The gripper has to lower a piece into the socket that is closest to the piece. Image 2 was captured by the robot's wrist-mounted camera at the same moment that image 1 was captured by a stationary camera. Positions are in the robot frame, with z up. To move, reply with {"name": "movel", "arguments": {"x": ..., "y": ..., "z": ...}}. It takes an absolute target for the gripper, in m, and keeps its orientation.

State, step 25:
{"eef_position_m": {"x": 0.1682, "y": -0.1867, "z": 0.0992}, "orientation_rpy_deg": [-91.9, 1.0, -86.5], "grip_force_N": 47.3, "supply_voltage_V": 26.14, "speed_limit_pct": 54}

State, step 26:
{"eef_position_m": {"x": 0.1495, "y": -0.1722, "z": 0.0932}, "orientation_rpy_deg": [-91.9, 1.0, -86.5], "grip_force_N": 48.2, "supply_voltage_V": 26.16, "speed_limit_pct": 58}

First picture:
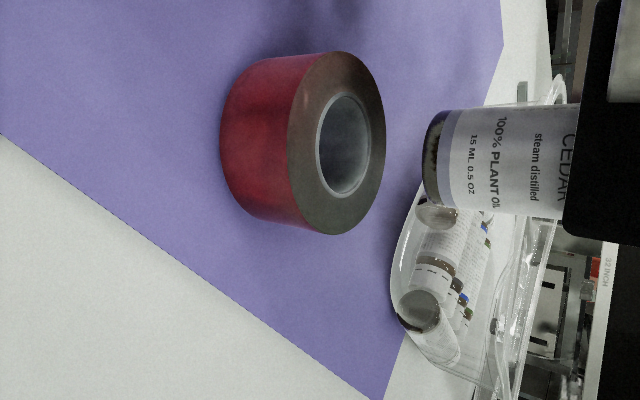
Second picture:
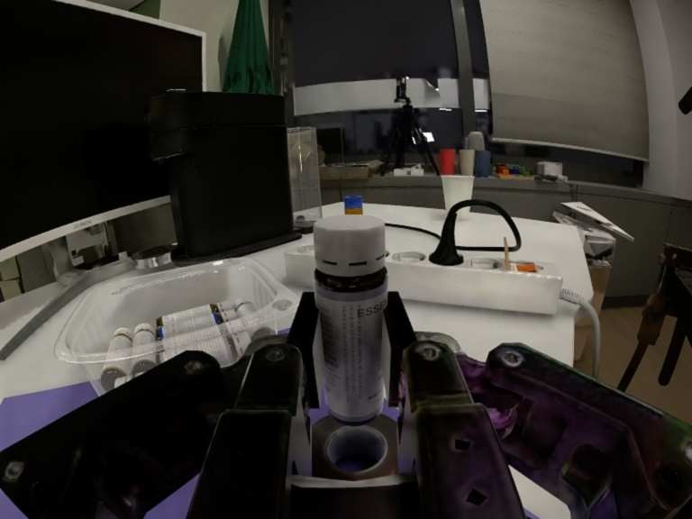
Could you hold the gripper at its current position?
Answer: {"name": "movel", "arguments": {"x": 0.1495, "y": -0.1722, "z": 0.0932}}
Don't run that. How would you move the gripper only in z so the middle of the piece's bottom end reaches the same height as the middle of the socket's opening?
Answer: {"name": "movel", "arguments": {"x": 0.1495, "y": -0.1722, "z": 0.0666}}
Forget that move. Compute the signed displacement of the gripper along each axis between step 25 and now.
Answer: {"x": -0.0187, "y": 0.0145, "z": -0.0060}
